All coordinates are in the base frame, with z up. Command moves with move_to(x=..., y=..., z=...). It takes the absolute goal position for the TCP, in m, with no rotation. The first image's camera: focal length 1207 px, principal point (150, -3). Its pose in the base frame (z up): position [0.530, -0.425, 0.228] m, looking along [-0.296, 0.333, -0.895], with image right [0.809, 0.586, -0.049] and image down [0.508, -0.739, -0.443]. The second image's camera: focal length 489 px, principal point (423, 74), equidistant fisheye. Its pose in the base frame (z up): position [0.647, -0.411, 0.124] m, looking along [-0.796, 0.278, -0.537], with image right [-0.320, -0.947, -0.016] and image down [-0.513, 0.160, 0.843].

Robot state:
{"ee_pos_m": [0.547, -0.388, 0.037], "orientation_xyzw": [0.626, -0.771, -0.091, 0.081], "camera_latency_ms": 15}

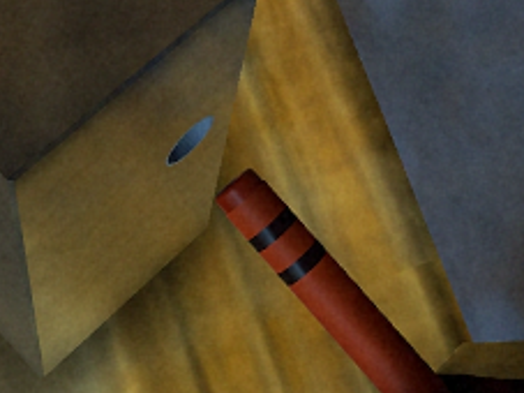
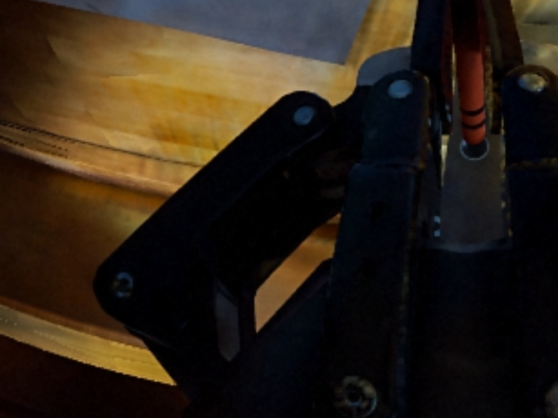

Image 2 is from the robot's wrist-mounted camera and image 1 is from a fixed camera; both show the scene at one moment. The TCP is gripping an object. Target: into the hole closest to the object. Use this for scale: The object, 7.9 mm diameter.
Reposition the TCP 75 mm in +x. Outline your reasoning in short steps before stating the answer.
Now at [0.547, -0.388, 0.037]
Move by [0.075, 0.000, 0.000]
x: 0.547 + 0.075 = 0.622
y: -0.388 + 0.000 = -0.388
z: 0.037 + 0.000 = 0.037
=> move_to(x=0.622, y=-0.388, z=0.037)
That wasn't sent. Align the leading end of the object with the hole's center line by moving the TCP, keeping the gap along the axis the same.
move_to(x=0.547, y=-0.388, z=0.037)
